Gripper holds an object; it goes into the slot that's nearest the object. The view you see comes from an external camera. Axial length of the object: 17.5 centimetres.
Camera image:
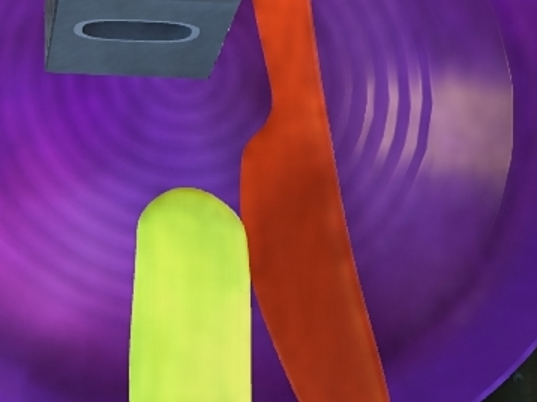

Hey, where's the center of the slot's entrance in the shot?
(137, 31)

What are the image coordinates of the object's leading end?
(188, 188)

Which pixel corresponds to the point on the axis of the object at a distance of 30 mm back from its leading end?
(193, 358)

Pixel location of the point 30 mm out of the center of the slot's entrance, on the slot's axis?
(146, 172)

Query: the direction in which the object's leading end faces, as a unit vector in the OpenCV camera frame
[0.04, -0.82, 0.58]

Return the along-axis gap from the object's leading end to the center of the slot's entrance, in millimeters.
31.5 mm

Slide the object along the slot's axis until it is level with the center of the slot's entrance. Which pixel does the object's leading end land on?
(175, 41)

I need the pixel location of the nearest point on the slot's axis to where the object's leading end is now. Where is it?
(147, 180)

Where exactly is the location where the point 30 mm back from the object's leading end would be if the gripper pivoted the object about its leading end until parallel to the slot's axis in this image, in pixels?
(204, 359)

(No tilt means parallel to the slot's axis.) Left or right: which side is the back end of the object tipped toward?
Left

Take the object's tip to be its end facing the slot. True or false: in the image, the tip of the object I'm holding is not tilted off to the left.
True

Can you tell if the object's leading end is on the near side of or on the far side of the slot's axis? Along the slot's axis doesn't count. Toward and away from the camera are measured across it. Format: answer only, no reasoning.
Far side

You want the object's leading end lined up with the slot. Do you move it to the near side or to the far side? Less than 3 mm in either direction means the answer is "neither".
Near side

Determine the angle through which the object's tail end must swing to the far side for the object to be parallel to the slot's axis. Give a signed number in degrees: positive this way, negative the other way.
1

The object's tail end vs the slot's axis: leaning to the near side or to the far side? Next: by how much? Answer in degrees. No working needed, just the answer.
Near side, 1°
